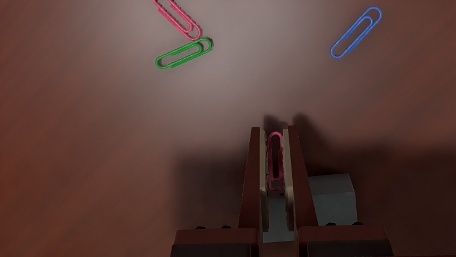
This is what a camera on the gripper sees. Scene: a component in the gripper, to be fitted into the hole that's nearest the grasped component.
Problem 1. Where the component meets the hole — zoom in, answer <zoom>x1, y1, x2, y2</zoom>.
<zoom>230, 120, 330, 220</zoom>
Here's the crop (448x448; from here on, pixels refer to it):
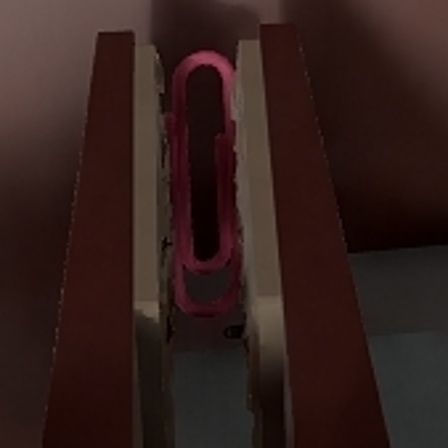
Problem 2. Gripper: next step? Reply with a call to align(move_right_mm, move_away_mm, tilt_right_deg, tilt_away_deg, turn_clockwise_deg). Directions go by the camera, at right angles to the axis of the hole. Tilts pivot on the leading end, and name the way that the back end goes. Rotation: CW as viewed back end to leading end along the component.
align(6.3, -2.0, -4, 2, 19)
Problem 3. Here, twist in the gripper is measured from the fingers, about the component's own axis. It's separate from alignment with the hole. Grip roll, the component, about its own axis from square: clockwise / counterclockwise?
counterclockwise
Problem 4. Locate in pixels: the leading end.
(209, 317)
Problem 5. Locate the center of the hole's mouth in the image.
(274, 328)
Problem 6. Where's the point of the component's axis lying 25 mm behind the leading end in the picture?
(198, 82)
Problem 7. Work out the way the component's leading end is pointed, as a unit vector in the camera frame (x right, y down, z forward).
[0.07, 0.96, 0.29]
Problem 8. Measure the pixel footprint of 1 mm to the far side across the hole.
4.0
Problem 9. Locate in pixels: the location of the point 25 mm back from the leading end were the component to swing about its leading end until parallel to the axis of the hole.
(179, 82)
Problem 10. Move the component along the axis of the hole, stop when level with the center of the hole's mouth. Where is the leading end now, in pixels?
(210, 327)
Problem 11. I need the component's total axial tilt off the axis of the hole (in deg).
4 degrees
